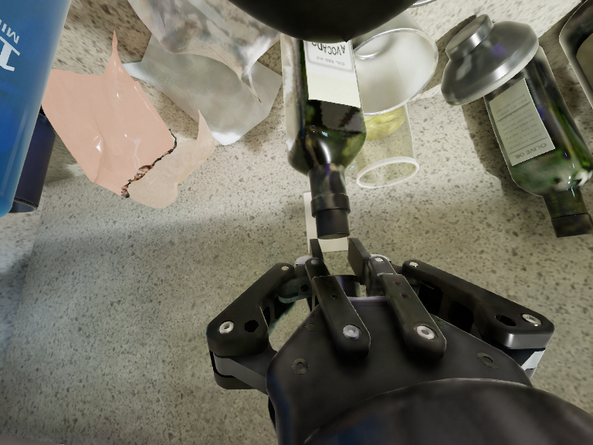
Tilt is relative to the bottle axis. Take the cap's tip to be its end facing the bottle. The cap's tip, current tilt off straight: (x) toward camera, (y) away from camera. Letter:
y
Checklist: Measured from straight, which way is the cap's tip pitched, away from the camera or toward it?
The tip is pitched 9.6° away from the camera.
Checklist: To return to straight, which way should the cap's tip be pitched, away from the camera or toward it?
The tip should be pitched 9.6° toward the camera.
